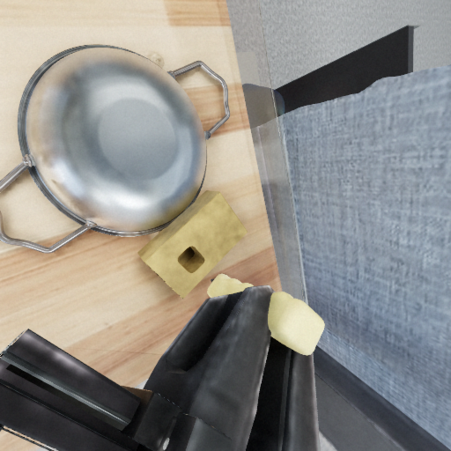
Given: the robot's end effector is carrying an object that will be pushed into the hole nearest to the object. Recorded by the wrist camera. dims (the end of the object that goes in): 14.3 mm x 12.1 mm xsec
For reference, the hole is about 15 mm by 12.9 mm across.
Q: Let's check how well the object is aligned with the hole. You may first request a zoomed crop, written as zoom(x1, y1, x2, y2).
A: zoom(110, 190, 290, 370)
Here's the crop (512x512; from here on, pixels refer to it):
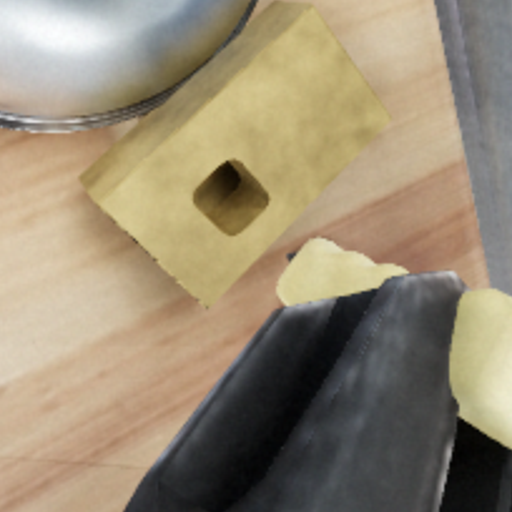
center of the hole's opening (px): (232, 198)
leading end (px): (318, 283)
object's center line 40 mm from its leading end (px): (467, 351)
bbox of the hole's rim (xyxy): [193, 159, 269, 236]
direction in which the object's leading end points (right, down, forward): [-0.43, 0.05, 0.90]
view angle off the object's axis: 27°
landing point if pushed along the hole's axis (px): (235, 215)
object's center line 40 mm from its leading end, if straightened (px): (487, 421)
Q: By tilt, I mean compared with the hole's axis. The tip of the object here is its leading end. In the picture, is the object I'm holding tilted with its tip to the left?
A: No
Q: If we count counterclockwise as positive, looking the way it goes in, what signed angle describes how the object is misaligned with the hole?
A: 8°
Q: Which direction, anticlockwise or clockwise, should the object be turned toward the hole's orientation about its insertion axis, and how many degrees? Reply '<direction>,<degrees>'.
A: clockwise,8
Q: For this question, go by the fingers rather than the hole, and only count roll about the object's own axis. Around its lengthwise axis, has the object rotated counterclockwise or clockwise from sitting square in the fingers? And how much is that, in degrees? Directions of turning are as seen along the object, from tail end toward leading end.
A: counterclockwise, 3°
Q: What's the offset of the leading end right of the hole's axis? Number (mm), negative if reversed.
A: 1
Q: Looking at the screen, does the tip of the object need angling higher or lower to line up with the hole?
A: Higher
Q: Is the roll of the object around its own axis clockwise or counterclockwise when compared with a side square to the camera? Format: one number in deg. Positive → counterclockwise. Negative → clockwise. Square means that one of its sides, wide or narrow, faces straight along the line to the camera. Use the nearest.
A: -11
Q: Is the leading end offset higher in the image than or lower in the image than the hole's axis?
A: lower
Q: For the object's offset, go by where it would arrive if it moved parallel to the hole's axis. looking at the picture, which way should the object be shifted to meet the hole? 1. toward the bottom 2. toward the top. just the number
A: 2
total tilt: 13°
